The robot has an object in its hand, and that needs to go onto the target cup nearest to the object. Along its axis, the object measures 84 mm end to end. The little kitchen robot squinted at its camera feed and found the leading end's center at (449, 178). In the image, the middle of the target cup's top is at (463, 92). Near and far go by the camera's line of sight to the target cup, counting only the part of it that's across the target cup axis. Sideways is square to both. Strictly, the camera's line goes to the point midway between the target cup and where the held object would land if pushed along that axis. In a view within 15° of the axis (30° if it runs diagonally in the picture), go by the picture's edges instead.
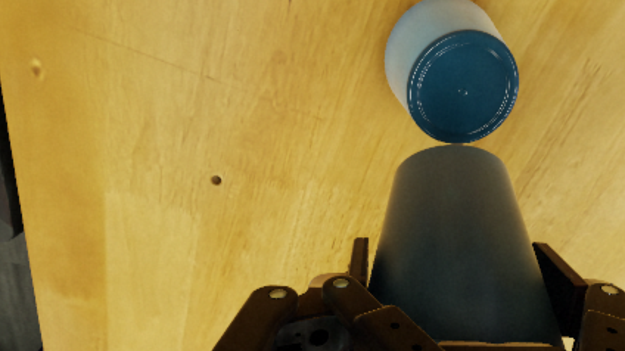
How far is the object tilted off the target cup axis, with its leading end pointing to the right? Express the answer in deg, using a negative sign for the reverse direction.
16
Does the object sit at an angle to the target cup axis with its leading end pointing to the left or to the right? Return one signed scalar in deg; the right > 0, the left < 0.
16
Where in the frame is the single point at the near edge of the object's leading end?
(424, 146)
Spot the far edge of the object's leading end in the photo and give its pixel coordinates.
(470, 204)
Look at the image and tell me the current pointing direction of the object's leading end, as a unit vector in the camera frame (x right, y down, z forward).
[0.06, -0.86, 0.50]
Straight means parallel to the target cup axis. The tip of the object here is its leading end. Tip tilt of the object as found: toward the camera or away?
As found, the tip is tilted 24° toward the camera.
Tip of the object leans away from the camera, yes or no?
No
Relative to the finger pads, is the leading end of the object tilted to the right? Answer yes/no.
yes
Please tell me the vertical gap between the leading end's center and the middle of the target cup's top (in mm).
21.4 mm
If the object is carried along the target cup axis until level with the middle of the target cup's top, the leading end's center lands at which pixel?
(443, 160)
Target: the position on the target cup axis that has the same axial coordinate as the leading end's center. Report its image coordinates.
(471, 105)
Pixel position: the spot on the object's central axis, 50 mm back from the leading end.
(452, 276)
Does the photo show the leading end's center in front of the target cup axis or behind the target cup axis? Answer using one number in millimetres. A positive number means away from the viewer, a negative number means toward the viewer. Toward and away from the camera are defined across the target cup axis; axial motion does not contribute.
28.9
